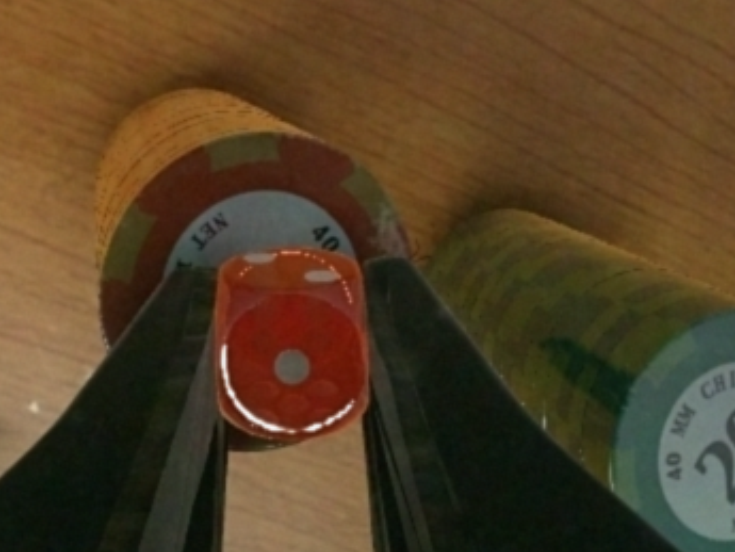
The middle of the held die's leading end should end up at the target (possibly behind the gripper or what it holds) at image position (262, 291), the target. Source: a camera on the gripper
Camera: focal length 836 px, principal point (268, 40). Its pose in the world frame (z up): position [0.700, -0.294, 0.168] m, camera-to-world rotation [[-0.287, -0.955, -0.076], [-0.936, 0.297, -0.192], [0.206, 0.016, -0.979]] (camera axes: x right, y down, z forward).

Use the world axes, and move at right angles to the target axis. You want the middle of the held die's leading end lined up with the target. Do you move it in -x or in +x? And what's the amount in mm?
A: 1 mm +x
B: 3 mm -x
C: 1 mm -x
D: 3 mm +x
D
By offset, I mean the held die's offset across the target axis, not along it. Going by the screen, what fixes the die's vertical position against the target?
Bring it higher
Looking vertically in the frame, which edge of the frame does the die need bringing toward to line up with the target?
The top edge
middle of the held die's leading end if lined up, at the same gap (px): (266, 297)
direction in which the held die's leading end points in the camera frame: [0.02, -0.05, 1.00]
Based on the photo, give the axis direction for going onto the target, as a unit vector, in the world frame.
[0.00, 0.00, -1.00]
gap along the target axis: 2 mm
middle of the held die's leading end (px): (290, 310)
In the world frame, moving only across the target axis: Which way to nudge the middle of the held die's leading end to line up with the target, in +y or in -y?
+y
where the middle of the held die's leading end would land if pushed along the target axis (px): (286, 304)
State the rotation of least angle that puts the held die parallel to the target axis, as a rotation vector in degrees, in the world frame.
[13, -2, 0]
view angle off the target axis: 21°
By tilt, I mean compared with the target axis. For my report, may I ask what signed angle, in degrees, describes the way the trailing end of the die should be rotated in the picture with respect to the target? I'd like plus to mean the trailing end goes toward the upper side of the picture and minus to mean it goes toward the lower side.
+2°
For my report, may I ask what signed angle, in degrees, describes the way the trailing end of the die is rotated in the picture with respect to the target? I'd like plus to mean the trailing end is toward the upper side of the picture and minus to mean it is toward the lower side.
-2°
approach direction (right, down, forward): [-0.21, -0.02, 0.98]
